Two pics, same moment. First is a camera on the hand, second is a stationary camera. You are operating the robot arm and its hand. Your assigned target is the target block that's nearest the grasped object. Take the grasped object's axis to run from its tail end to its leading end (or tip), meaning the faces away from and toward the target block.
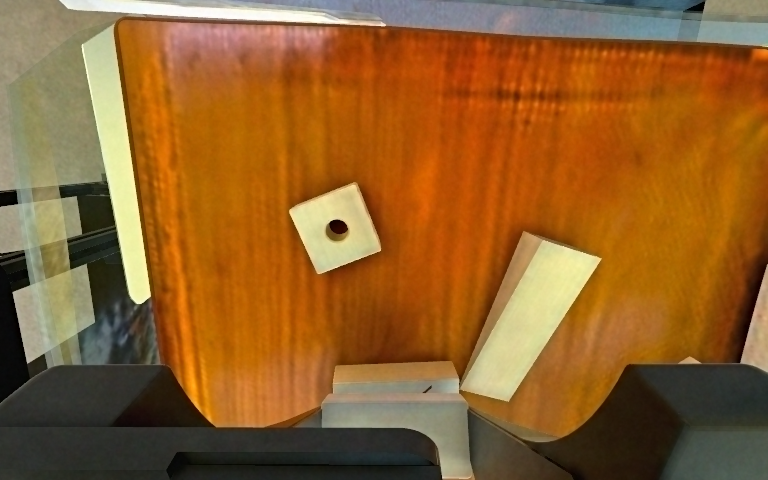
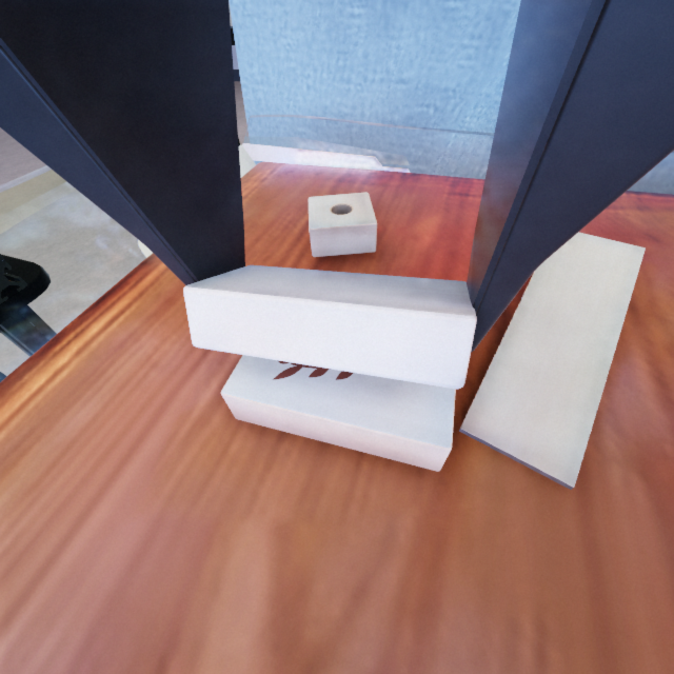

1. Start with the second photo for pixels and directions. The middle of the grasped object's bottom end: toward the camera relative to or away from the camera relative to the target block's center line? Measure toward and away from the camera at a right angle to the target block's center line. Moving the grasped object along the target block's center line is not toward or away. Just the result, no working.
away
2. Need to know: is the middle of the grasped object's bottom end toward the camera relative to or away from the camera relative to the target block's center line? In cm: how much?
away, 0.07 cm
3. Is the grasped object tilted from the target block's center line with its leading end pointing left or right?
left
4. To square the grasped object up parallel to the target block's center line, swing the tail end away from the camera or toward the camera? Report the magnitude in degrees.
toward, 25.7 degrees
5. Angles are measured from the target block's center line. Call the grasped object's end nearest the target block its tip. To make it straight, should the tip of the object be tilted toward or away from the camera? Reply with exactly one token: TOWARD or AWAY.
AWAY
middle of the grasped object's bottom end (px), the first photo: (394, 427)
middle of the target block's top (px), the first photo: (396, 407)
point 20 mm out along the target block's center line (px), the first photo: (400, 440)
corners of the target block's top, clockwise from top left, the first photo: (331, 383), (460, 377), (457, 430), (334, 436)
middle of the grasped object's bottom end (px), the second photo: (331, 342)
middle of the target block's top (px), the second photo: (341, 372)
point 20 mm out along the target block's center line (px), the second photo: (338, 321)
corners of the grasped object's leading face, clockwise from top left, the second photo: (189, 348), (253, 311), (459, 336), (464, 392)
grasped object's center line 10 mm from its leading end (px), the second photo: (332, 303)
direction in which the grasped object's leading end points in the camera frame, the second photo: [-0.01, 0.92, 0.38]
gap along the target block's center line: 1.23 cm
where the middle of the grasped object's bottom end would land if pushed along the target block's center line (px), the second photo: (334, 370)
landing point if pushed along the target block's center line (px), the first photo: (392, 407)
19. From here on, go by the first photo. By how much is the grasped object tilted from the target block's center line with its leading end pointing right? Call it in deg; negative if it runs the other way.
1.4
